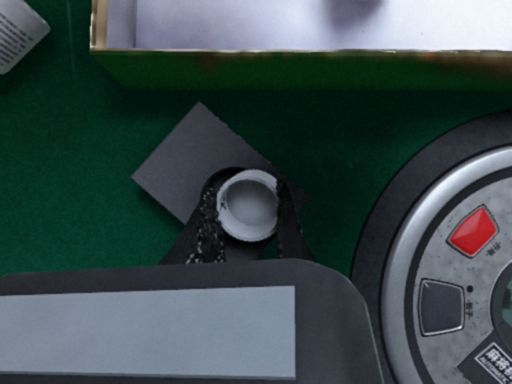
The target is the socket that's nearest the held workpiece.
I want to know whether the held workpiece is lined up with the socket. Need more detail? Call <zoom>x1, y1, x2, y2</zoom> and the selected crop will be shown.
<zoom>160, 120, 330, 290</zoom>
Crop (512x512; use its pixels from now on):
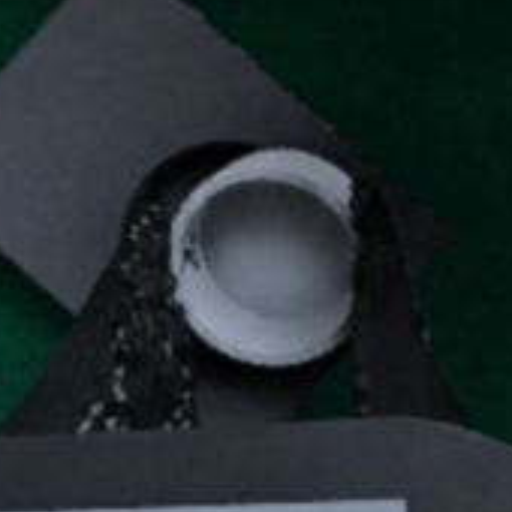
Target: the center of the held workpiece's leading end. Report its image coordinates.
[285, 239]
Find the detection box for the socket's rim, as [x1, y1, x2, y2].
[119, 141, 331, 352]
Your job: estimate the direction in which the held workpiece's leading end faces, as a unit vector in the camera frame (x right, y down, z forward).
[0.17, -0.26, 0.95]
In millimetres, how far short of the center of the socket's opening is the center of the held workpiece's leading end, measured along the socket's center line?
Unclear from nearly end-on: probably 0 to 17 mm. A side view would settle it.
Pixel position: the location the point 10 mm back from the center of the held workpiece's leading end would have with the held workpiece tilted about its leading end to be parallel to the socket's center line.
[286, 238]
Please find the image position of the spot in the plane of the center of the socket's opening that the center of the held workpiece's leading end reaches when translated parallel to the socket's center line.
[284, 239]
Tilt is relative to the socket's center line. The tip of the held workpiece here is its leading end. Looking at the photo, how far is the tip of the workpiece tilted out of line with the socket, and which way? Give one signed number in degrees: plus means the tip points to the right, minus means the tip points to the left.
11°
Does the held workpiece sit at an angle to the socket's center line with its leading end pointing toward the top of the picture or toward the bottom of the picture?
Up
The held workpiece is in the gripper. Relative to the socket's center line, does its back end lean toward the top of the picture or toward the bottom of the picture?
Down
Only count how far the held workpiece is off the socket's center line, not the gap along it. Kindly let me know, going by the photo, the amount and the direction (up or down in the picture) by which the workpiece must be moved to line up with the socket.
Down, 1.1 mm
